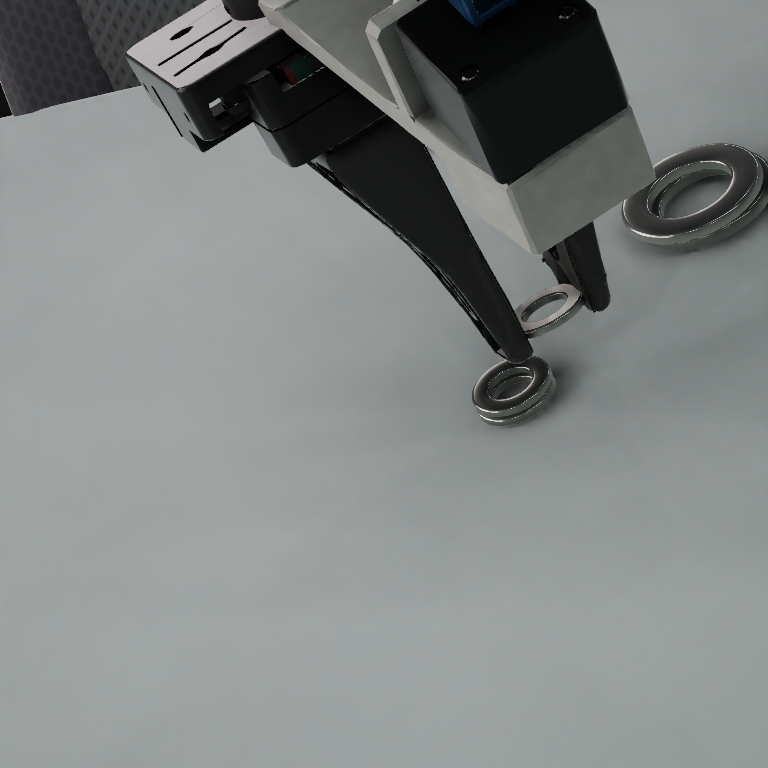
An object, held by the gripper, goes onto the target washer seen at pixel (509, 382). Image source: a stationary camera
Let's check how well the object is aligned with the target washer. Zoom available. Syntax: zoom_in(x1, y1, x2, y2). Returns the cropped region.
zoom_in(438, 190, 768, 520)
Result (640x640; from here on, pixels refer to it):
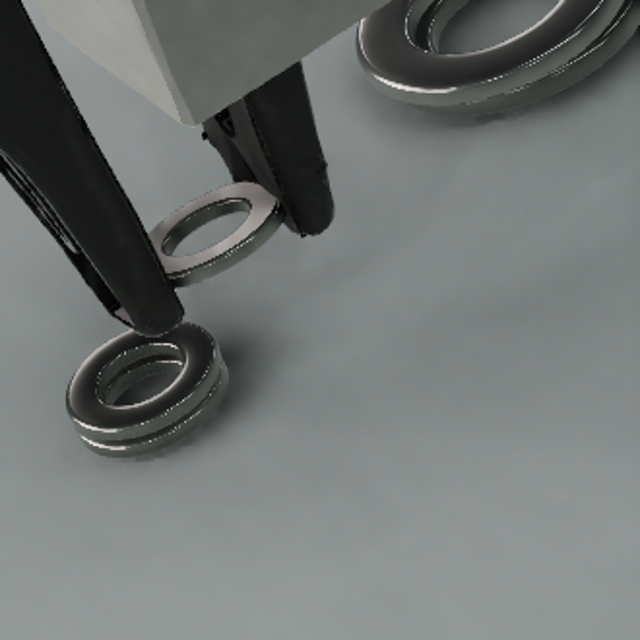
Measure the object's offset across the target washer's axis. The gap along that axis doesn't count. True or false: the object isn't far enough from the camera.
True
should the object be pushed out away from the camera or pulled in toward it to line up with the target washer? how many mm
pushed out away from the camera, 6 mm
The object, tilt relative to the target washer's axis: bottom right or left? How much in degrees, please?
2° right
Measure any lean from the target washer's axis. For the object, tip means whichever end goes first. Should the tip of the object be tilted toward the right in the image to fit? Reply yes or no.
no
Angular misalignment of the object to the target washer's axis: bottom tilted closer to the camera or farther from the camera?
Closer
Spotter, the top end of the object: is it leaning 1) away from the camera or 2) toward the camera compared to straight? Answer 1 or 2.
1
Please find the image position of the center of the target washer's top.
(139, 372)
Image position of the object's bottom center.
(213, 240)
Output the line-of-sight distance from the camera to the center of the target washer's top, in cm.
67.6 cm
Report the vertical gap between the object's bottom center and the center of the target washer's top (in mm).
16
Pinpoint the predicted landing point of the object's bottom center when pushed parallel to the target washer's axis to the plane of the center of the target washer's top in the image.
(264, 343)
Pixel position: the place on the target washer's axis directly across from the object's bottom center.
(87, 271)
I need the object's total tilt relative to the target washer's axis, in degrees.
11
